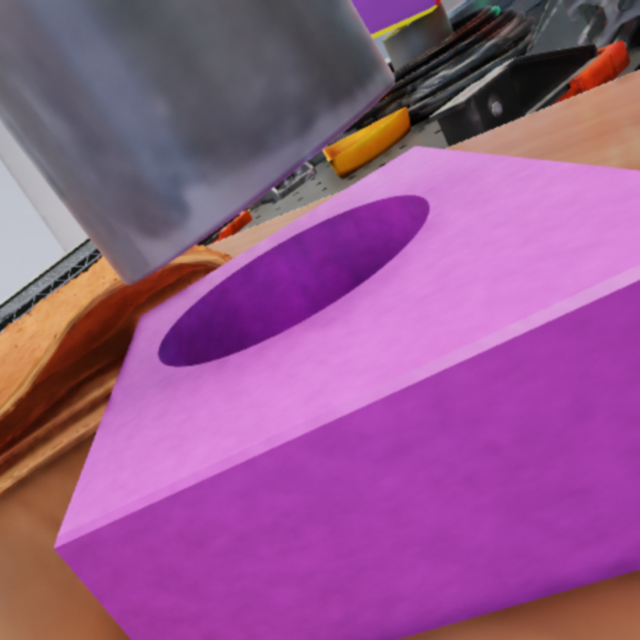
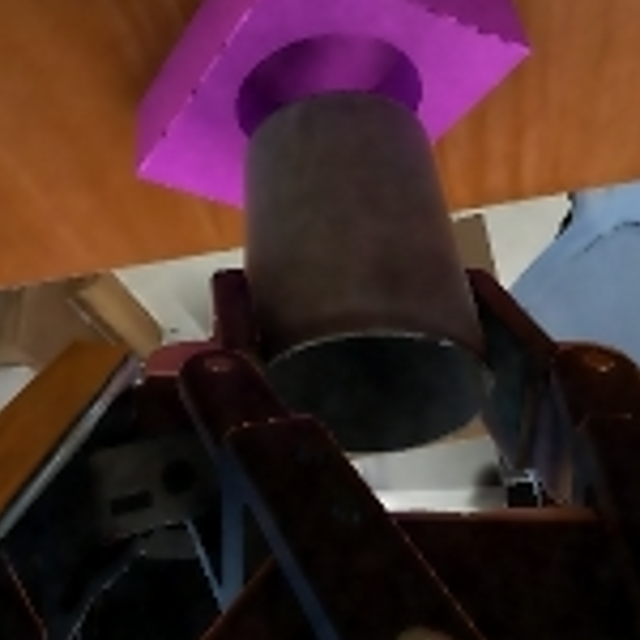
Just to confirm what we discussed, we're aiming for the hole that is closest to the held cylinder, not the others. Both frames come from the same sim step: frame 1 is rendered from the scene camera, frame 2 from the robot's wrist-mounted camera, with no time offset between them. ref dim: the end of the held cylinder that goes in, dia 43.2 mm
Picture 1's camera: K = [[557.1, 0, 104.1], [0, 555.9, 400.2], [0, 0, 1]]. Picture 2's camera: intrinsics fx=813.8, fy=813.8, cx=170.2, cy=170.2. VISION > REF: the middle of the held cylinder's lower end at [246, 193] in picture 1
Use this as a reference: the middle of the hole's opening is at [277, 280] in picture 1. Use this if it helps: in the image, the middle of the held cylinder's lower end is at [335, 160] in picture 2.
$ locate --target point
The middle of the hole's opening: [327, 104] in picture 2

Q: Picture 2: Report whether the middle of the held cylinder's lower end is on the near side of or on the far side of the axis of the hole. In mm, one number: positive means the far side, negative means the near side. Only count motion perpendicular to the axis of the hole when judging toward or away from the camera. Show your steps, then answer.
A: Picture 2: leading end at [335, 160], hole at [327, 104]
Picture 1: leading end at [246, 193], hole at [277, 280]
Let g be the gap along the axis, d the offset away from picture 2's camera, and s the offset to the right in picture 2
s ≈ -0.2 mm
In picture 2 it looks 13.1 mm out along the axis: 0.72 g + 0.69 d = 13.1
In picture 1 it looks 12.9 mm out along the axis: 0.96 g - 0.21 d + 0.16 s = 12.9
Solving: g = 14.3 mm, d = 4.0 mm
Answer: 4.0

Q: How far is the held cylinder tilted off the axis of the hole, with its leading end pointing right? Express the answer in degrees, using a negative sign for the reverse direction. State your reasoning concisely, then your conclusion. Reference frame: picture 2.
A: Leading end at [335, 160]
50 mm back along its center line: [360, 344]
If it were straight, that would be at [366, 355]
The difference has a component of 4.6 px left
At about 5.32 px/mm, that's 4.6 / 5.32 = 0.9 mm
Its back end leans asin(0.9 / 50) = 1° that way, so its leading end points right
Answer: 1

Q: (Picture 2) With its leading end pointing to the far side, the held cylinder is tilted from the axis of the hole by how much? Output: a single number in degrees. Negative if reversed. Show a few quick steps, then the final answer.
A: If it were straight, the held cylinder would be seen about 50° from end-on
It's seen about 45° from end-on
Its back end leans 50 - 45 = 5° to the near side, so its leading end points to the far side
Answer: 5
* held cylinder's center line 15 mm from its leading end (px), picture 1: [185, 102]
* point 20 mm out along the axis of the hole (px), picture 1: [211, 167]
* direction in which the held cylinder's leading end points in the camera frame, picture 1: [0.61, 0.77, 0.19]
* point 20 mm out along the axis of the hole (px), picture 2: [337, 167]
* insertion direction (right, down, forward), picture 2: [0.01, -0.77, 0.64]
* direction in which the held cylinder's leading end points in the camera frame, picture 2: [0.05, -0.71, 0.70]
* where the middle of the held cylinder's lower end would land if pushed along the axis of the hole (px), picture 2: [328, 115]
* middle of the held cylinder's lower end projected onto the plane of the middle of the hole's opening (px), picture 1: [294, 277]

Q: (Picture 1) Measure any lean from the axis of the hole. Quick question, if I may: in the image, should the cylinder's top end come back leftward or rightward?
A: It should come back 4° rightward.

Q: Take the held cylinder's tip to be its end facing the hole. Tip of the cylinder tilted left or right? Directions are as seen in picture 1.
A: Right
